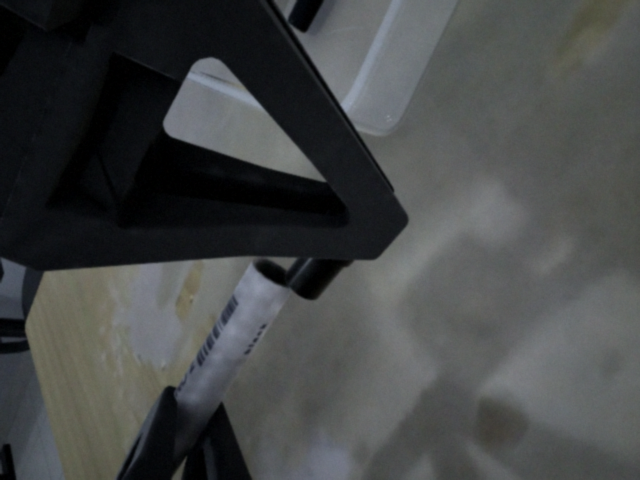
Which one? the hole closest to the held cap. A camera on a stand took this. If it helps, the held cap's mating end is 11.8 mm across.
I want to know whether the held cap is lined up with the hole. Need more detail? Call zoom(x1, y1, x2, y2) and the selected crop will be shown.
zoom(220, 190, 360, 330)
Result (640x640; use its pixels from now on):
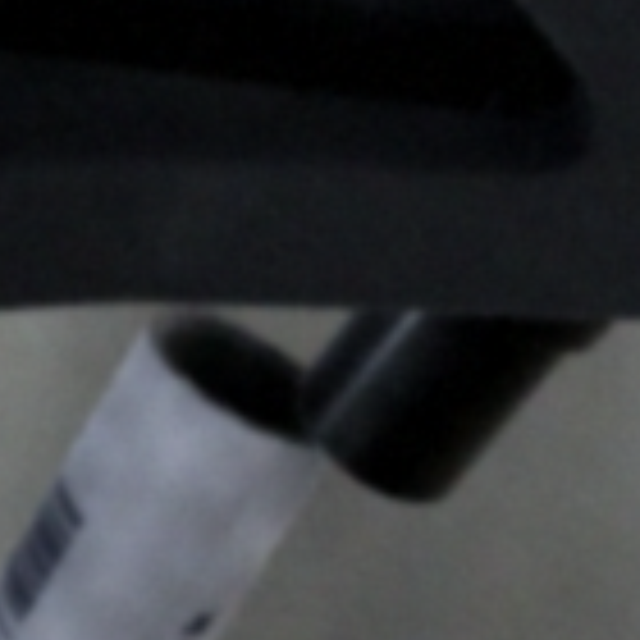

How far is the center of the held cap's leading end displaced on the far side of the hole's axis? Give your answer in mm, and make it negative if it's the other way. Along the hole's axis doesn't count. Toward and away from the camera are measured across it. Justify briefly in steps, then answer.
Leading end at (374, 438), hole at (249, 375)
Gap along the axis ≈ 1.2 mm
Pushed straight in, it lands at (364, 453)
Its miss has a component of 5.6 px to the near side
Scale that way ≈ 6.24 px/mm
Offset = 5.6 / 6.24 = 0.9 mm
Answer: -0.9

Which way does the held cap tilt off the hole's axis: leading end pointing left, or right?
Left

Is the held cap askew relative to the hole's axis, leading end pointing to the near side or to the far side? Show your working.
Leading end at (374, 438)
10 mm back along its center line: (465, 322)
If it were straight, that would be at (457, 308)
The difference has a component of 6.4 px to the near side
At about 5.2 px/mm, that's 6.4 / 5.2 = 1.2 mm
Its tail end leans asin(1.2 / 10) = 7° that way, so its leading end points to the far side
Answer: Far side

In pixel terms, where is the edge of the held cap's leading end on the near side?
(349, 481)

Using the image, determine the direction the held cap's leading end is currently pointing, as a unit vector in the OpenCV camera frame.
[-0.56, 0.73, 0.39]

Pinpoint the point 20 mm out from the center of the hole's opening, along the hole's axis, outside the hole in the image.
(414, 107)

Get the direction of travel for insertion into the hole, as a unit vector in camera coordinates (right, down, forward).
[-0.52, 0.81, 0.28]

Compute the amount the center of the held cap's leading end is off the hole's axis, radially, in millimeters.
8.6
